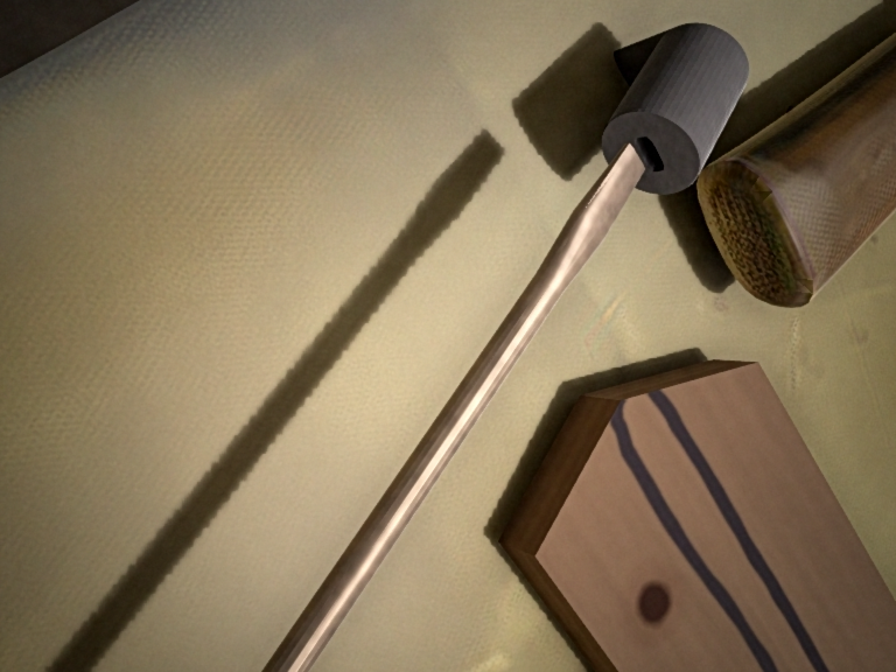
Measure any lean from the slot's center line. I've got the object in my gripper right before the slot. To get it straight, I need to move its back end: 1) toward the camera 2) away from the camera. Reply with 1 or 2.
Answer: 1
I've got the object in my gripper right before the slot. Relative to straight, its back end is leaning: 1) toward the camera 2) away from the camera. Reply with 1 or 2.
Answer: 2
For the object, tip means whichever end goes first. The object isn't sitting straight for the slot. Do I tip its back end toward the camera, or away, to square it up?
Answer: Toward
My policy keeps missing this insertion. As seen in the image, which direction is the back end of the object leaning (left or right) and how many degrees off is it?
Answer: Left, 3 degrees
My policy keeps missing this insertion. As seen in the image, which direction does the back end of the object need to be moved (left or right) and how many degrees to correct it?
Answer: Right, 3 degrees
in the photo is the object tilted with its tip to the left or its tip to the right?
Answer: right
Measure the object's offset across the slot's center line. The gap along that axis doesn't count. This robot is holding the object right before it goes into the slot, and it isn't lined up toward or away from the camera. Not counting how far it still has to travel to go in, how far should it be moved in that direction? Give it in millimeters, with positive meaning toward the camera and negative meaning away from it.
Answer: -7.2 mm
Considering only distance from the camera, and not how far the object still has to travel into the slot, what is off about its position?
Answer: It is too close to the camera
